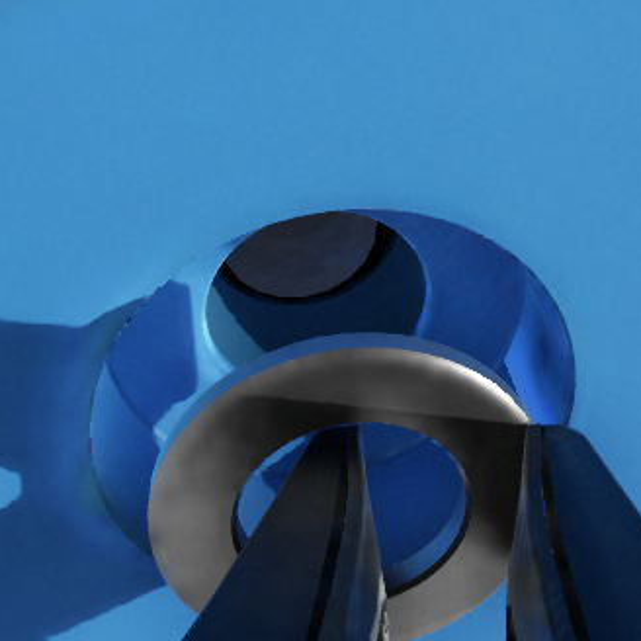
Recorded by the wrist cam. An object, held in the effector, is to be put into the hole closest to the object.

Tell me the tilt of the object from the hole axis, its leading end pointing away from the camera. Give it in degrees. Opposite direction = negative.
0.6
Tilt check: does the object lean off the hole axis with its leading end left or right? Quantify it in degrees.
3.2° right
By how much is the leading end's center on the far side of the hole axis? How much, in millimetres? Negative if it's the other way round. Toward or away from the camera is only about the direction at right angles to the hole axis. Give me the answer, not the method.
0
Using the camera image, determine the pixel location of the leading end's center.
(350, 489)
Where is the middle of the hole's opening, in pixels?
(340, 419)
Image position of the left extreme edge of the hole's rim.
(95, 477)
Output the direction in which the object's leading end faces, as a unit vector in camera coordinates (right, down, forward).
[-0.15, -0.39, 0.91]
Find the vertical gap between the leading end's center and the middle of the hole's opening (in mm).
8
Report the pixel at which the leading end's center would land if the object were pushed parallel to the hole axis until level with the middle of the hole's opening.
(335, 416)
